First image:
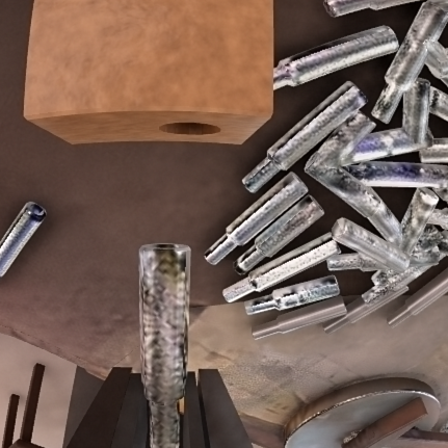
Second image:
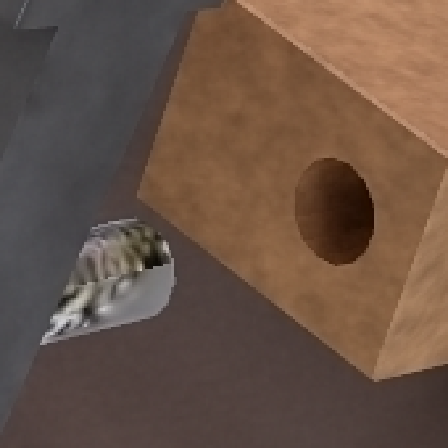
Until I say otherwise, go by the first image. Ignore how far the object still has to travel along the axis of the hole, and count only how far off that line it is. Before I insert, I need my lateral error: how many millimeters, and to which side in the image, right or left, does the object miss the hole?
3.5 mm, left
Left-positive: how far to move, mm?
-3.5 mm
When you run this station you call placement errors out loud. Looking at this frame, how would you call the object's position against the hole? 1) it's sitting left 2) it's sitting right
1
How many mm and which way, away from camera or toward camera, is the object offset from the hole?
4.5 mm away from the camera.
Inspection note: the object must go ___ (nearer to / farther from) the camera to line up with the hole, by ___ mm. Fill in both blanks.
Nearer to, 4.5 mm
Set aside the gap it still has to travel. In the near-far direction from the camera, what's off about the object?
It's too far from the camera.
